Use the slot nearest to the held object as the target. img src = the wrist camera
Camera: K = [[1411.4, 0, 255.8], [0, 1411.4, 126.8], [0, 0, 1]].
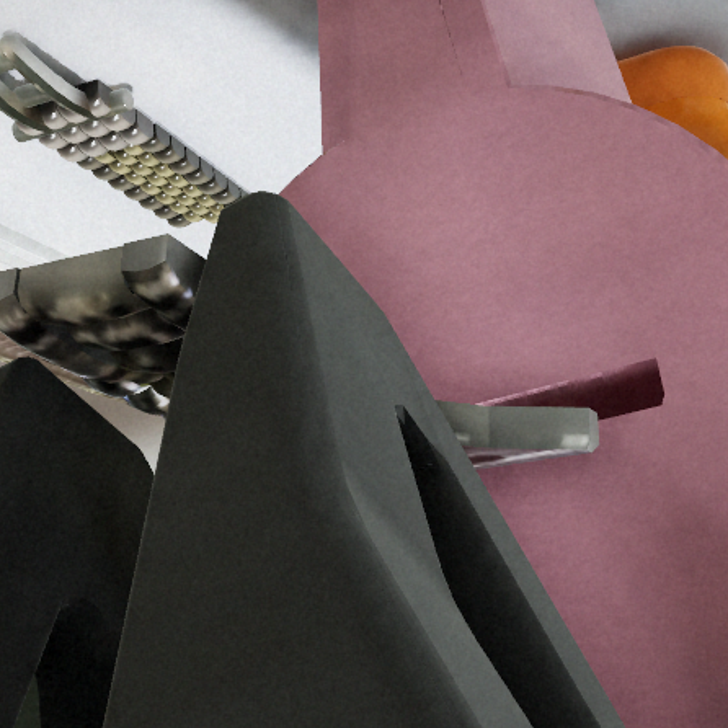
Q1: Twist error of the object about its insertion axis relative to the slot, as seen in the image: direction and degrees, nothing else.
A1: clockwise 5.7°
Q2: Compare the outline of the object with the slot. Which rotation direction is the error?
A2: Clockwise
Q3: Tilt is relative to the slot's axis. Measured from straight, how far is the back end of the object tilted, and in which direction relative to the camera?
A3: 7.7°, away from the camera
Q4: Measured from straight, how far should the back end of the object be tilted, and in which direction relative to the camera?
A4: 7.7°, toward the camera
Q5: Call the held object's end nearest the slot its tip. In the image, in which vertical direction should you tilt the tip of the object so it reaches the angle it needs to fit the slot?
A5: Up
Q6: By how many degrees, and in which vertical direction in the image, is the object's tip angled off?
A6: 4.3° down
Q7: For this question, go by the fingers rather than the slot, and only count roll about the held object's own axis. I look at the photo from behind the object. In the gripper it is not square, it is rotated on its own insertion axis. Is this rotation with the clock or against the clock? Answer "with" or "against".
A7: with
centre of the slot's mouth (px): x=460, y=430
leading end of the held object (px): x=400, y=464
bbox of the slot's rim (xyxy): [283, 357, 663, 490]
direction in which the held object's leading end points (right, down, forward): [0.62, 0.42, 0.66]
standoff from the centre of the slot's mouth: 6.9 mm
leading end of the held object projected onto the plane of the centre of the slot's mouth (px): x=442, y=477
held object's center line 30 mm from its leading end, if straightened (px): x=156, y=386
